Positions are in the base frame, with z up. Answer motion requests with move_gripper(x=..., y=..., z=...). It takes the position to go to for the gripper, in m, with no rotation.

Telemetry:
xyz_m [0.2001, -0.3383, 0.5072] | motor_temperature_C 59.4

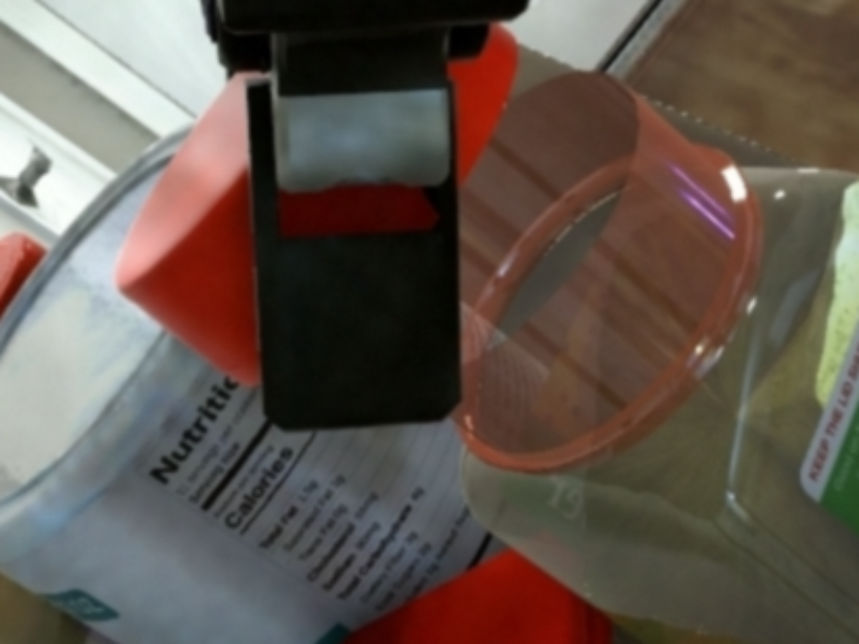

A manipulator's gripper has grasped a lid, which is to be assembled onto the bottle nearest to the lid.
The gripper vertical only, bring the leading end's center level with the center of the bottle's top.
move_gripper(x=0.2001, y=-0.3383, z=0.4735)
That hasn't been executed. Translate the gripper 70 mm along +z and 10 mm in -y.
move_gripper(x=0.2001, y=-0.3483, z=0.5772)
